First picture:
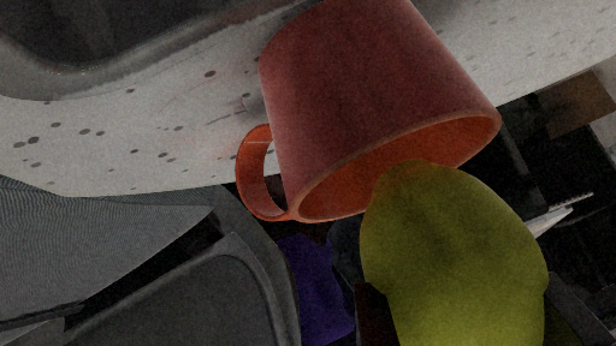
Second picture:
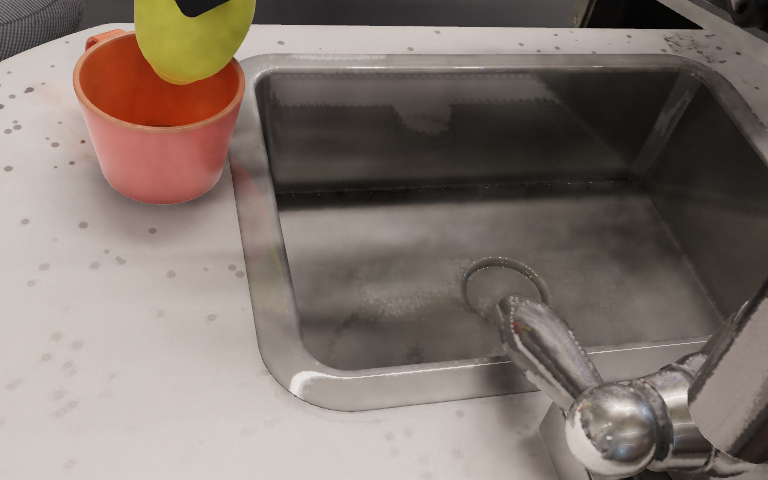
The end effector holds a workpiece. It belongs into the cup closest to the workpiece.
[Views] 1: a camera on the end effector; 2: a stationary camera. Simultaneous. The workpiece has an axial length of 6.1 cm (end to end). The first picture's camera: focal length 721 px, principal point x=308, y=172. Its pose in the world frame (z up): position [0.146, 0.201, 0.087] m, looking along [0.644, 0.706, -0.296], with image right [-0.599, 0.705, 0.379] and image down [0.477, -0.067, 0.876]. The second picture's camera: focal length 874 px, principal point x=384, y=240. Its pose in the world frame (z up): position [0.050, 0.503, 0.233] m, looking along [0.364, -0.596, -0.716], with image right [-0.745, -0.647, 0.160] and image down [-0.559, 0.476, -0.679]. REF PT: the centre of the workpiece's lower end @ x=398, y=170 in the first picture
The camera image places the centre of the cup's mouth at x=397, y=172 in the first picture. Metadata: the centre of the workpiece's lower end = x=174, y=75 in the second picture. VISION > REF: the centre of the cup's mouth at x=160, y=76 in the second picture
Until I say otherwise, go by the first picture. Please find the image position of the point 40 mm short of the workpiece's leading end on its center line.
x=474, y=314

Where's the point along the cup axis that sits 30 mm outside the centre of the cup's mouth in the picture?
x=448, y=282

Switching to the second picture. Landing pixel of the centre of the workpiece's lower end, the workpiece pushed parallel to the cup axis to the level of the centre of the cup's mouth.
x=174, y=76

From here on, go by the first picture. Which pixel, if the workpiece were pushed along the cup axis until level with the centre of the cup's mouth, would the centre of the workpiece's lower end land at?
x=397, y=168

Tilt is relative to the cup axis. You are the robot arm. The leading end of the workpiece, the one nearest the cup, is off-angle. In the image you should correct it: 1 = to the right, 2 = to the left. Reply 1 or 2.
1

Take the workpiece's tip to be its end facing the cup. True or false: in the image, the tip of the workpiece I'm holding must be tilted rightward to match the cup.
True

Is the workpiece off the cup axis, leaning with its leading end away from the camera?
yes

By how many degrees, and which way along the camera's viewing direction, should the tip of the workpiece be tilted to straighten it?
12° toward the camera

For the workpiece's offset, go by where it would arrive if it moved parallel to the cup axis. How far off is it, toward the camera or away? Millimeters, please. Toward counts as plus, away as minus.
+4.5 mm

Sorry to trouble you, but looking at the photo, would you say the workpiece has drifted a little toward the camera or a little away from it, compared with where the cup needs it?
toward

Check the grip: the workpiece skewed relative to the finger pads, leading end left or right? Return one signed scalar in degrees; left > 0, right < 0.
19

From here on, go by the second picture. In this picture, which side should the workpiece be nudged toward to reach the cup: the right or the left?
It should be nudged toward the left.
